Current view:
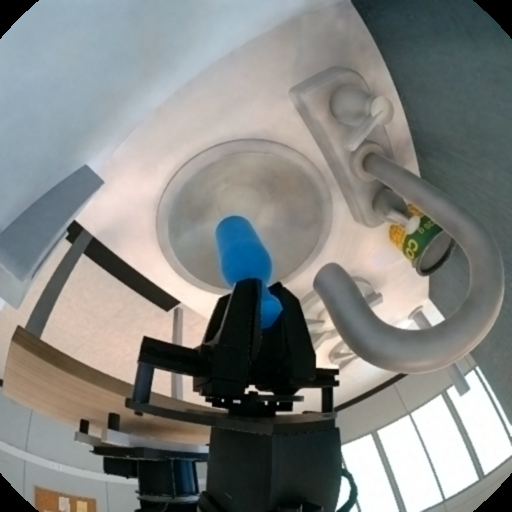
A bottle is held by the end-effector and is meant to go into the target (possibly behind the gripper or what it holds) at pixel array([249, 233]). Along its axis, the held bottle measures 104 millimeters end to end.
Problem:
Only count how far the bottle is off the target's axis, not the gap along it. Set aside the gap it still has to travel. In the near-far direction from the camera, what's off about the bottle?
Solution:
It's too near the camera.
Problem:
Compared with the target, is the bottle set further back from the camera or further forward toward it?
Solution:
Further forward
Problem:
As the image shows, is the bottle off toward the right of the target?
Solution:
No
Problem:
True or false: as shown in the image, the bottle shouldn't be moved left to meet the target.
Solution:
True
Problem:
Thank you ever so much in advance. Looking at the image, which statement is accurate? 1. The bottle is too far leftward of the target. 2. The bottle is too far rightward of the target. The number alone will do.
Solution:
1
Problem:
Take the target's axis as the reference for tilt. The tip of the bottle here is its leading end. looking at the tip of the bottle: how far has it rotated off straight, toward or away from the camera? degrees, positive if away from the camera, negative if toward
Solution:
+11°
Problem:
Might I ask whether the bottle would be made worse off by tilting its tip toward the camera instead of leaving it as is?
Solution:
No
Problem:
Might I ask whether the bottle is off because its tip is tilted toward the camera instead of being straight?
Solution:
No
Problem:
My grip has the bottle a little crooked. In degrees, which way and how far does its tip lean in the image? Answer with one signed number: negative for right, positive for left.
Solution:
4°
